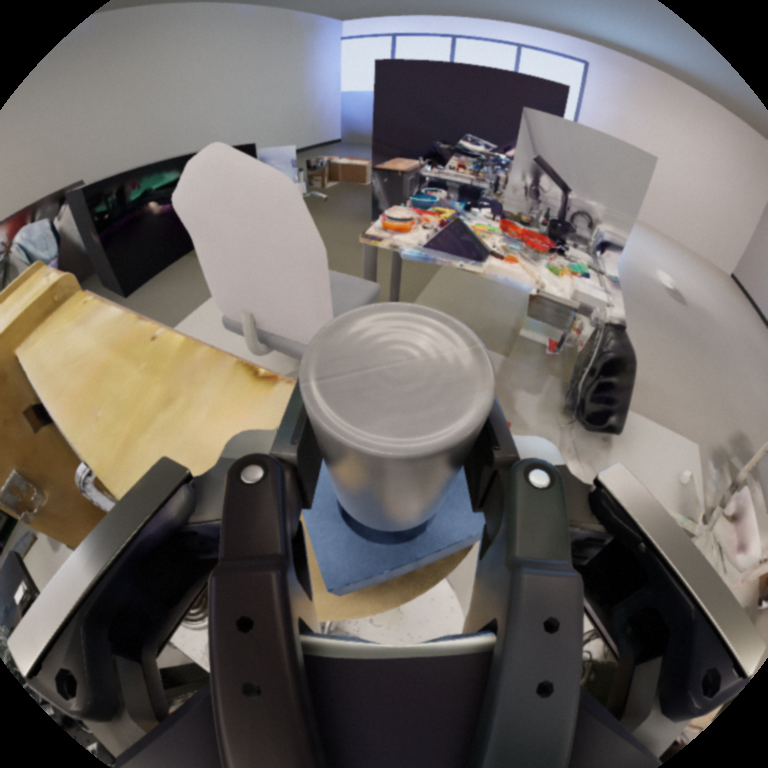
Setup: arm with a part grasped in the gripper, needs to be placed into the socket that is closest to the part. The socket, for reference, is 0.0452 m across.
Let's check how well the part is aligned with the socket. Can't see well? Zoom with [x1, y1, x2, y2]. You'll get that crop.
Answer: [250, 320, 520, 590]
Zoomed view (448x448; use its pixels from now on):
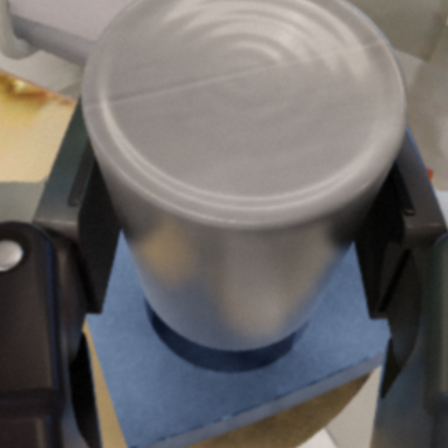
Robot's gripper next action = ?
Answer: It's lined up and straight, so push it straight in.
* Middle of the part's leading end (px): (233, 257)
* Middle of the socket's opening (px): (229, 288)
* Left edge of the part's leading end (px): (138, 242)
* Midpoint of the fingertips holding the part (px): (239, 118)
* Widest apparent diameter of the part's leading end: 192 px
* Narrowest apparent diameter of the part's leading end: 176 px
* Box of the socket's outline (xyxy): [143, 212, 314, 372]
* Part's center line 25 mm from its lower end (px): (238, 207)
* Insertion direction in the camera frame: [-0.04, 0.63, 0.77]
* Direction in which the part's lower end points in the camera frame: [-0.02, 0.61, 0.79]
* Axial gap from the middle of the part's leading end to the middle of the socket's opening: 20.2 mm
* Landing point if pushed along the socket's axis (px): (229, 287)
